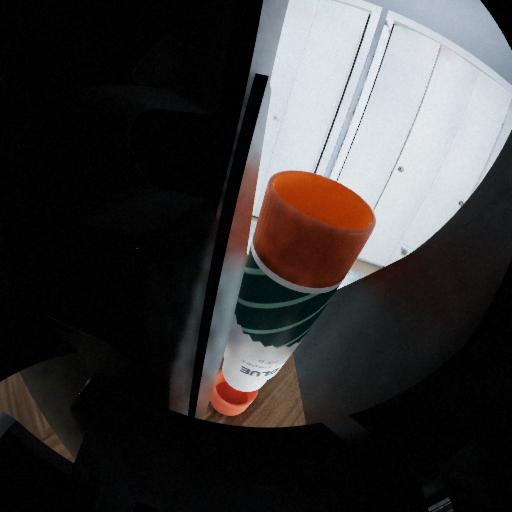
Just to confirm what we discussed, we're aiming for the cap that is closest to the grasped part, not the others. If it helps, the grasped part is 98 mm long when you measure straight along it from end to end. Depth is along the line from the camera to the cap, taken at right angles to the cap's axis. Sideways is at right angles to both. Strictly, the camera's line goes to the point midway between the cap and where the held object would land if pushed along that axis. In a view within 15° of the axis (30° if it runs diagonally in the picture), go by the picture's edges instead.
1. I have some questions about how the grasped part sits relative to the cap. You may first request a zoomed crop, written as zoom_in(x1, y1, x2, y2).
zoom_in(140, 220, 350, 430)
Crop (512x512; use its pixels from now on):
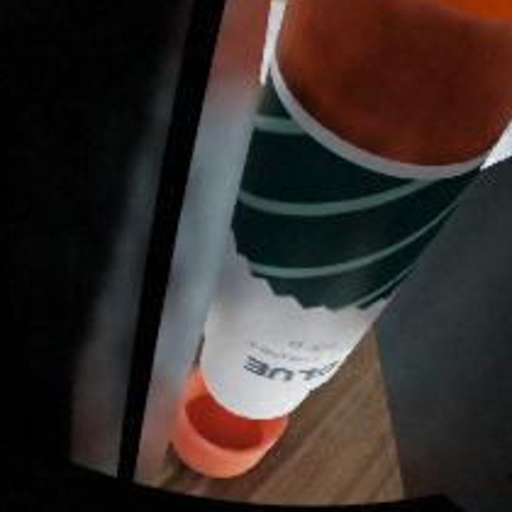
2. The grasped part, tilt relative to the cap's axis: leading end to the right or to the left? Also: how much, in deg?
1° right
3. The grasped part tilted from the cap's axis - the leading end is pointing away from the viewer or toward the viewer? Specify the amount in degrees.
3° away
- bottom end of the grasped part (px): [257, 366]
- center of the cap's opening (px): [234, 403]
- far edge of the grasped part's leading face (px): [280, 323]
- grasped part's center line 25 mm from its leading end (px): [283, 314]
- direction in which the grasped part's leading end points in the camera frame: [-0.21, 0.73, 0.65]
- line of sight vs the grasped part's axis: 24°
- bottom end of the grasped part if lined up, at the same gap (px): [255, 365]
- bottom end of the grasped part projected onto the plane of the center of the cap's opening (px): [236, 404]
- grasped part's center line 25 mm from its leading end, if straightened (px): [287, 309]
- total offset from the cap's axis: 0.4 mm
